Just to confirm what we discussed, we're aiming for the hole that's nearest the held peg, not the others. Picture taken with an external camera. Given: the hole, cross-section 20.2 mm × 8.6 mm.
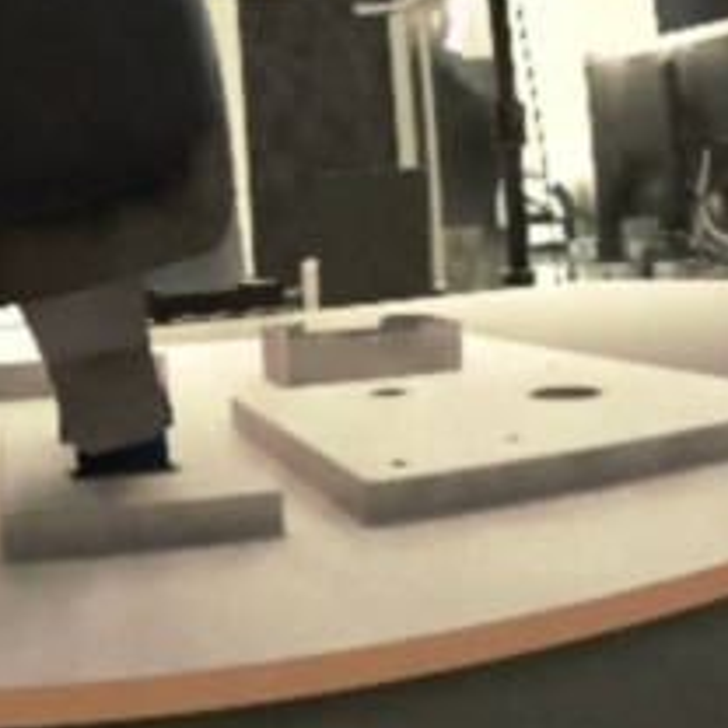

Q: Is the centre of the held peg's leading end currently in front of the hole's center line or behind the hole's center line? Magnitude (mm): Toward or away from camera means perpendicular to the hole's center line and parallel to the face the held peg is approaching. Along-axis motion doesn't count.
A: Hard to tell from this view: somewhere between 6.0 mm in front and 7.0 mm behind. I'd look again from closer, or from another side.
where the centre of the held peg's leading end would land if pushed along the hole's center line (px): [123, 470]

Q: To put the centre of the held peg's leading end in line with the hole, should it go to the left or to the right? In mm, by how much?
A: 0.0 mm
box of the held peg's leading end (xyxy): [77, 453, 170, 476]
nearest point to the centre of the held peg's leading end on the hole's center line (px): [123, 465]
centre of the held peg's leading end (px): [123, 464]

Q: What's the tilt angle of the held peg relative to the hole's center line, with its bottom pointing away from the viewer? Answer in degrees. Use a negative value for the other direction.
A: 11.1

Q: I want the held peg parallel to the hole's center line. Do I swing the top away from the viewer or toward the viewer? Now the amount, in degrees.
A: 11.1° away
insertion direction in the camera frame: [0.05, 1.00, -0.01]
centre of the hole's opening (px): [123, 471]
